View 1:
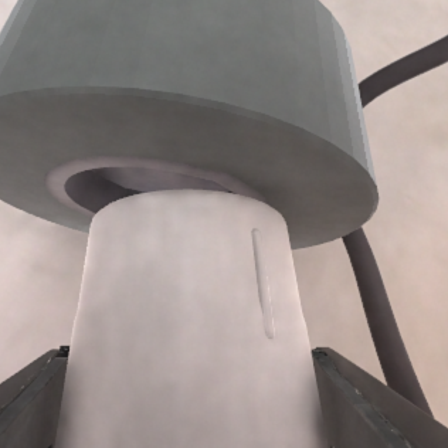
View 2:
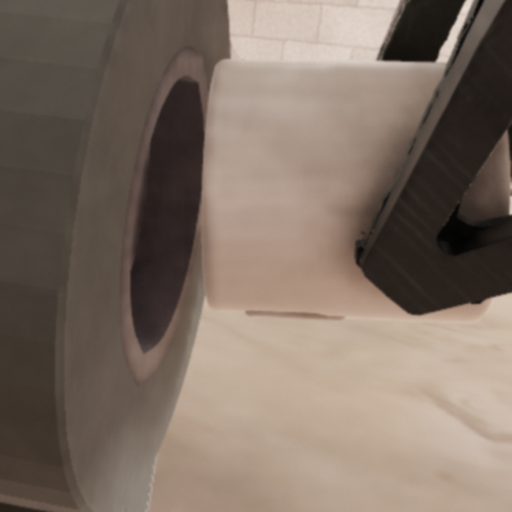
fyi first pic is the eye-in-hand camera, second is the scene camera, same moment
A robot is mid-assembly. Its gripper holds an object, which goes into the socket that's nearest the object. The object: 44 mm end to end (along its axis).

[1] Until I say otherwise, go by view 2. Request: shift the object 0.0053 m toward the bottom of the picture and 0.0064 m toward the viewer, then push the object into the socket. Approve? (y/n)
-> No. Tilt the object's tail end 6° toward the bottom of the picture and 5° toward the viewer, pivoting on its leading end. Then make that move, and slide it straight in.
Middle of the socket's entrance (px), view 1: (156, 205)
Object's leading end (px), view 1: (187, 227)
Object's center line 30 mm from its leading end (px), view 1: (189, 405)
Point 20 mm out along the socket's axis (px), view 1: (142, 301)
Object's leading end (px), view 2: (214, 184)
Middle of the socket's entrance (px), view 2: (172, 211)
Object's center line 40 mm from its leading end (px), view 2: (458, 192)
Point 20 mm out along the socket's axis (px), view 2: (297, 229)
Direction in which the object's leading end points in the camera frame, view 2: [-1.00, -0.03, 0.06]
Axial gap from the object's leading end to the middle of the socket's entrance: 0.0049 m
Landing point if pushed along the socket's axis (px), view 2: (185, 180)
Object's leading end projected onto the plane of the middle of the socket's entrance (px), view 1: (189, 205)
